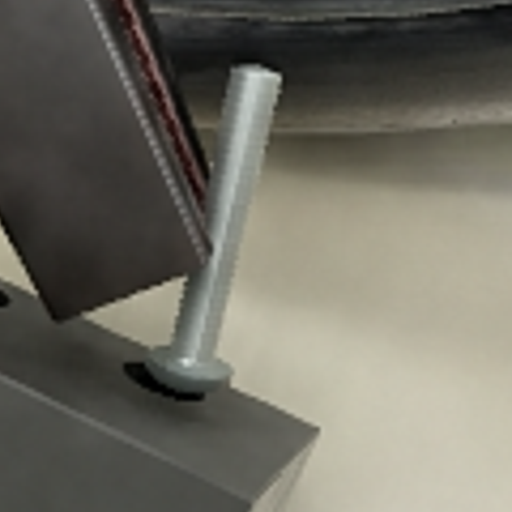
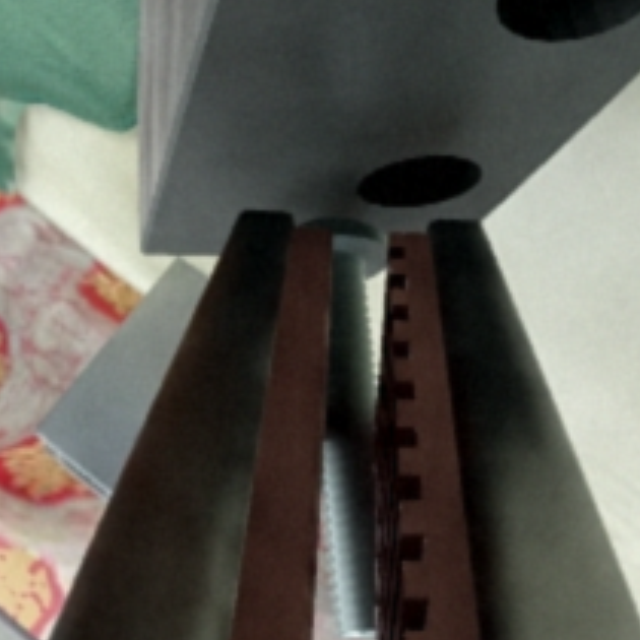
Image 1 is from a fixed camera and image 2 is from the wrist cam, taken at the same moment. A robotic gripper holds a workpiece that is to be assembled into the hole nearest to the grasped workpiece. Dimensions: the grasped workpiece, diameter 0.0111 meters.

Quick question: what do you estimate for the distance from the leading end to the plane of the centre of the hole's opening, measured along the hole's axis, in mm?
3 mm

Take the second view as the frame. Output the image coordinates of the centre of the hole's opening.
[420, 183]

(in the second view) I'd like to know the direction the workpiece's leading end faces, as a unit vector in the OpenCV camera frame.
[-0.11, -0.80, 0.59]

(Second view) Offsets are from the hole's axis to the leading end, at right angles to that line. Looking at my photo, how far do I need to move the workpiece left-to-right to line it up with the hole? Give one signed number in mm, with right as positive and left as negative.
+9 mm

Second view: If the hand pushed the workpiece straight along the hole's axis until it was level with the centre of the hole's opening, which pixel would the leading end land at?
[325, 202]

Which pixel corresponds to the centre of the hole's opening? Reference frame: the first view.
[163, 380]

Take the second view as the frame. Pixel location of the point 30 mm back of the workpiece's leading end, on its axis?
[361, 547]

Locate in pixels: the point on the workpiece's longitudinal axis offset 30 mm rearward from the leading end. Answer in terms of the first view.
[241, 140]

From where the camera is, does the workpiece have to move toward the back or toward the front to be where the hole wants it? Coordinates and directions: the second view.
front

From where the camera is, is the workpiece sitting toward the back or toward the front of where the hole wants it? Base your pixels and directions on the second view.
back

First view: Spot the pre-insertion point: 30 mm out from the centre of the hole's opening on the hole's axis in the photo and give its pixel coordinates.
[244, 160]

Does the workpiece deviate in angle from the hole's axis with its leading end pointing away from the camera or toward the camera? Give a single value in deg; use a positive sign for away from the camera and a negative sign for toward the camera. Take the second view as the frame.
+7

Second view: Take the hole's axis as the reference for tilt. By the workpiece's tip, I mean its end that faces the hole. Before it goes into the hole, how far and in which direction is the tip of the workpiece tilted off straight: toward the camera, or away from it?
7° away from the camera

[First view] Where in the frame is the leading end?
[184, 386]

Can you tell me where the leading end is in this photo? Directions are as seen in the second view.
[328, 231]

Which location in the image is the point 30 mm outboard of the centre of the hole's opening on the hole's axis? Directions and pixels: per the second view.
[467, 502]

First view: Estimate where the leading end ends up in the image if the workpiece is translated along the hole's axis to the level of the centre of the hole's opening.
[176, 408]

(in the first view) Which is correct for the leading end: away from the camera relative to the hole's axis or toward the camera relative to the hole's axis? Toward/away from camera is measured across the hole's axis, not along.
Toward
